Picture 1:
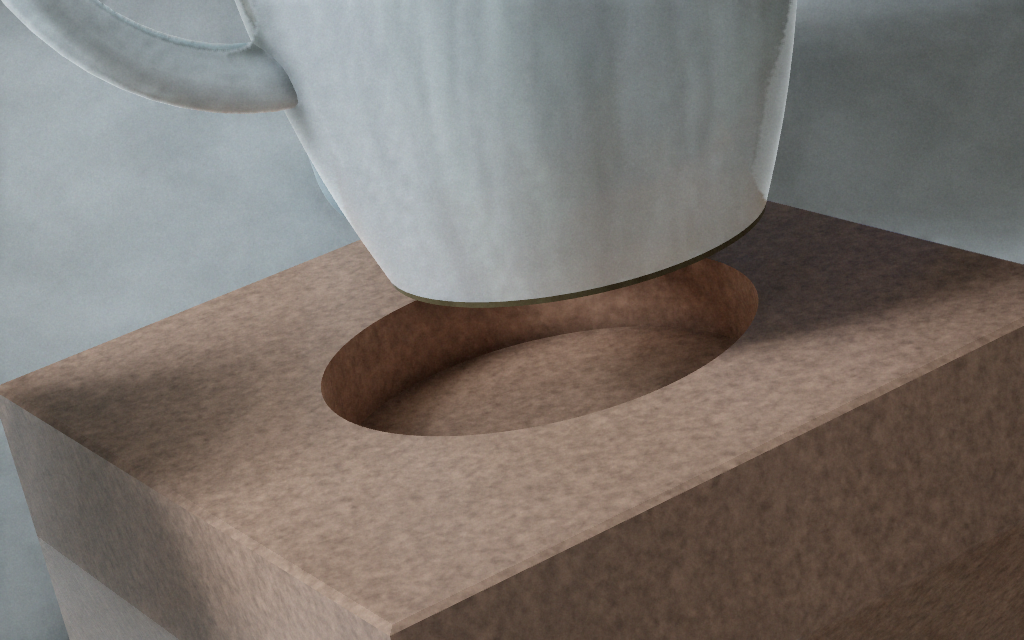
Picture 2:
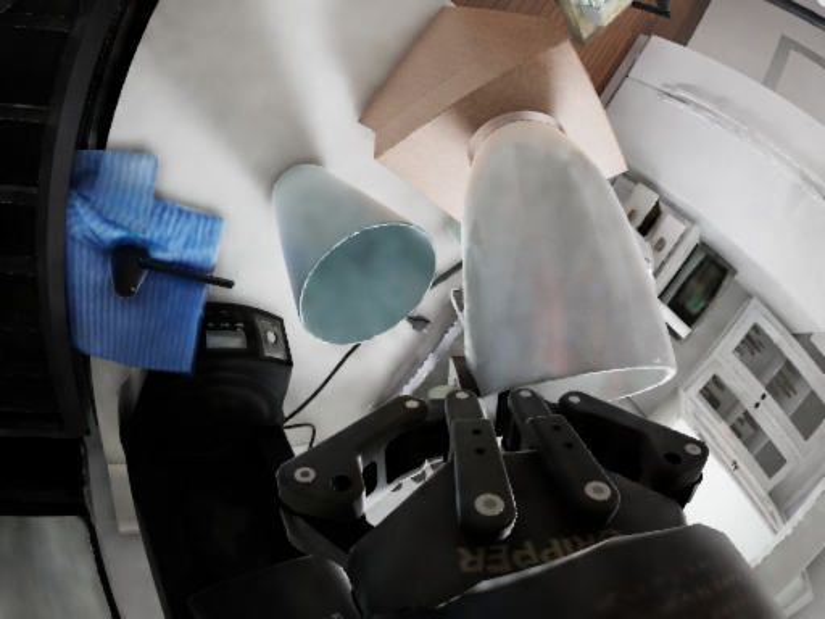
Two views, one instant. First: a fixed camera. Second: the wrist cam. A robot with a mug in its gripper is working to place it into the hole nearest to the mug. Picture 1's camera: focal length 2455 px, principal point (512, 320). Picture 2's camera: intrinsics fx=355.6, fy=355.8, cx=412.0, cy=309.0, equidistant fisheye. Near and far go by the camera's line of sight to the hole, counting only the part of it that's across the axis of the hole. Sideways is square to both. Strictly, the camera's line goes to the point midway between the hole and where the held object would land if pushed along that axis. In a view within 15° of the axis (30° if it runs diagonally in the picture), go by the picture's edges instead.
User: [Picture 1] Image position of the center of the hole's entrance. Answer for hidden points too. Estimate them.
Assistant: (538, 337)
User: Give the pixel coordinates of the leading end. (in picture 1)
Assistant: (577, 236)
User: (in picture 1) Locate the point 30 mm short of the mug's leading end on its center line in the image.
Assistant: (538, 56)
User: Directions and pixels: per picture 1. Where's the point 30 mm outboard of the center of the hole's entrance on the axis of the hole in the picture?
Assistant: (498, 163)
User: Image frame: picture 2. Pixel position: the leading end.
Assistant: (522, 157)
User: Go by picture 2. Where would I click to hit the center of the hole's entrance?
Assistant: (518, 152)
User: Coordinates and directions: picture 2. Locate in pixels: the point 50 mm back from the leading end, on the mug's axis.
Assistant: (540, 218)
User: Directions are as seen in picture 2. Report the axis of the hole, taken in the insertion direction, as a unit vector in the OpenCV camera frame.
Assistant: [-0.04, -0.91, 0.40]
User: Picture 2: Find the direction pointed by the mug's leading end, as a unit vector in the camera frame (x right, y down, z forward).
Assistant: [-0.02, -0.92, 0.40]
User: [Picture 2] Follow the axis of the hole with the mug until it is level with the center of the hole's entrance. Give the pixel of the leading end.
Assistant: (517, 142)
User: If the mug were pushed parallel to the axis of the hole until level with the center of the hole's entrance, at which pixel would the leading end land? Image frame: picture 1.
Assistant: (595, 322)
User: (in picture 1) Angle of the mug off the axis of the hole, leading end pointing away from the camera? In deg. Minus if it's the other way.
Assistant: -1
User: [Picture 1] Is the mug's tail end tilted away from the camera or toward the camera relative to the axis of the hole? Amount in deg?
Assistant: away, 1°
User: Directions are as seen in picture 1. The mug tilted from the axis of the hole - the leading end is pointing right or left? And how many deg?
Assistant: 0°
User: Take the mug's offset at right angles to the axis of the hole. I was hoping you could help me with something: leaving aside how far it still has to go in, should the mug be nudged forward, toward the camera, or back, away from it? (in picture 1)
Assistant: forward
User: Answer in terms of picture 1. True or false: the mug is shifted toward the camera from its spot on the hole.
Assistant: False
